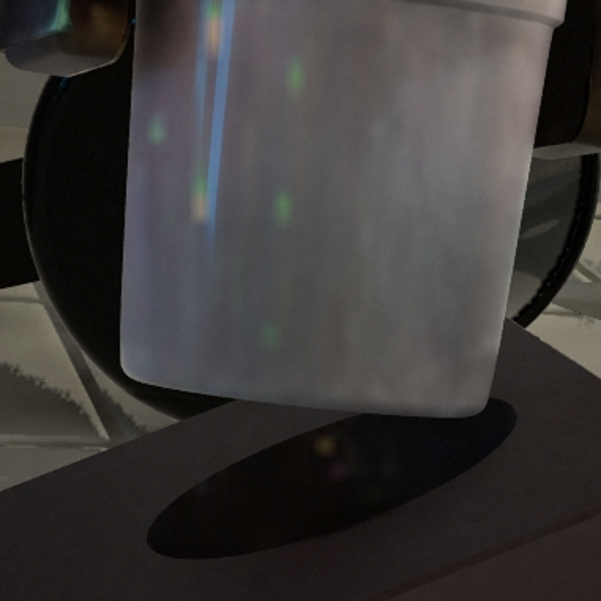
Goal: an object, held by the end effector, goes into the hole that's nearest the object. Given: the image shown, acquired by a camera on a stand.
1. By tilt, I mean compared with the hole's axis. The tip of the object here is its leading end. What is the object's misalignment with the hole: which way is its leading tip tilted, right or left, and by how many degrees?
Left, 26 degrees
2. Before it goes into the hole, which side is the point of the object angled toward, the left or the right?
It's angled toward the left.
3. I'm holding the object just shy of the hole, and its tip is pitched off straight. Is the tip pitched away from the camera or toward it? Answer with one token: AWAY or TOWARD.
TOWARD
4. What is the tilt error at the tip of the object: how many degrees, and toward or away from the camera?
10° toward the camera
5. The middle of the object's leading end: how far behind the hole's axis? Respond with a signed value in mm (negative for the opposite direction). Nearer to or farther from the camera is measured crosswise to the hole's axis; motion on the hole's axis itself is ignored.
-0.9
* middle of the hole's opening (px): [331, 474]
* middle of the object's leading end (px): [302, 397]
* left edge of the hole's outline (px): [146, 540]
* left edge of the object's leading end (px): [119, 377]
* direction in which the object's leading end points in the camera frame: [-0.11, 0.99, 0.03]
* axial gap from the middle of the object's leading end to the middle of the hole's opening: 8.9 mm
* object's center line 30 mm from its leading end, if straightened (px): [204, 120]
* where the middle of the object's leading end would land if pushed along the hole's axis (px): [330, 477]
